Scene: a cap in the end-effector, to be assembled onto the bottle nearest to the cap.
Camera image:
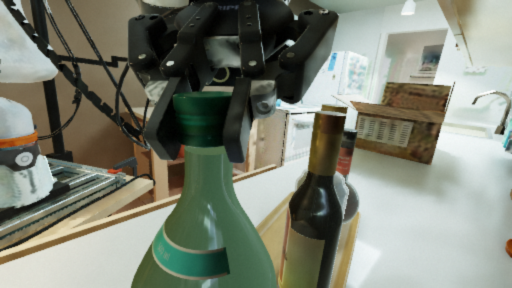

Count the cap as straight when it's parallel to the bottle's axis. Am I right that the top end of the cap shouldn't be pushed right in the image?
No
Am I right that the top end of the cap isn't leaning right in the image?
Yes
